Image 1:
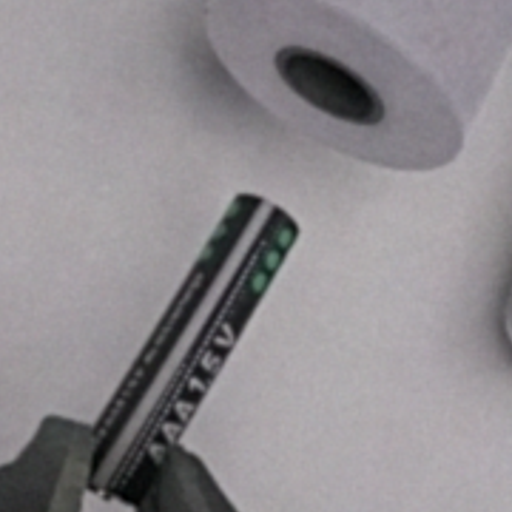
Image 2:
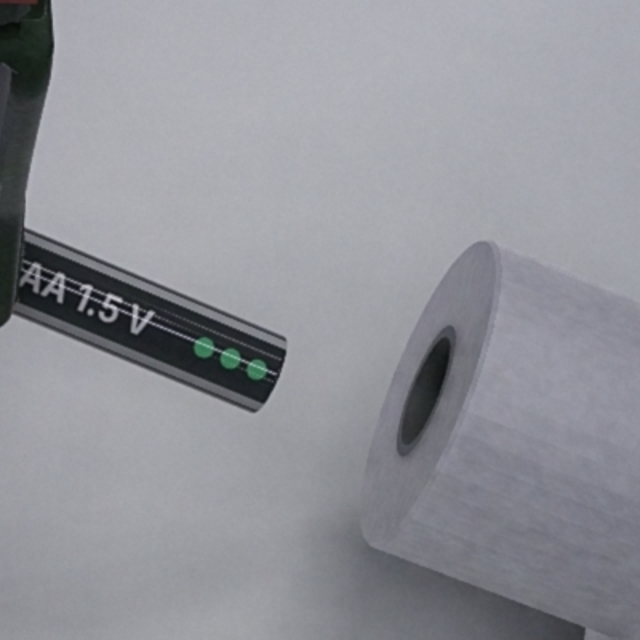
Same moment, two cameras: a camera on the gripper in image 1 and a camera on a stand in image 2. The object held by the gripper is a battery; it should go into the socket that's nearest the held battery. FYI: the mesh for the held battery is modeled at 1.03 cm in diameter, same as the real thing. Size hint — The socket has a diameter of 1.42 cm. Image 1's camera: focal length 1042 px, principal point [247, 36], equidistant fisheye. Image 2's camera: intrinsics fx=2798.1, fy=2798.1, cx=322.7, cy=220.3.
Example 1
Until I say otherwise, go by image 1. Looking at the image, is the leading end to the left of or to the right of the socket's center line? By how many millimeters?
1.9 mm right
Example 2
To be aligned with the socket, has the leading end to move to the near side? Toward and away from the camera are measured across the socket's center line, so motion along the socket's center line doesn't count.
yes
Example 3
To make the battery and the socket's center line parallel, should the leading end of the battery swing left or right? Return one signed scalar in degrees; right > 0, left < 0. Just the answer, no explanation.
+1
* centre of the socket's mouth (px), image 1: [328, 86]
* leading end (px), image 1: [268, 211]
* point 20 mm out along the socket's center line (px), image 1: [255, 206]
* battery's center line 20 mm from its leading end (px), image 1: [194, 336]
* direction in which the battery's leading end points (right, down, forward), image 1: [0.48, -0.74, 0.46]
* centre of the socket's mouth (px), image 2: [425, 390]
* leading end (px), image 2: [272, 376]
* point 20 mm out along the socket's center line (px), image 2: [276, 332]
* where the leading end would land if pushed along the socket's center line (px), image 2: [406, 428]
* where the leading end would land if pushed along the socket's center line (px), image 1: [332, 107]
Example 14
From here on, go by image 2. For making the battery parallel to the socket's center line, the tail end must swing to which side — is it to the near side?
no
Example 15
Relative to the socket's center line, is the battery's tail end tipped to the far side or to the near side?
near side
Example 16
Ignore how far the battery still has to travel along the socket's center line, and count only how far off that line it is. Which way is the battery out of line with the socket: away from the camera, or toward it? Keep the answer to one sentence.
It is out of line away from the camera.
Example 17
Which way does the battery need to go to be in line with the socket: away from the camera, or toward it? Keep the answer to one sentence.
It needs to go toward the camera.
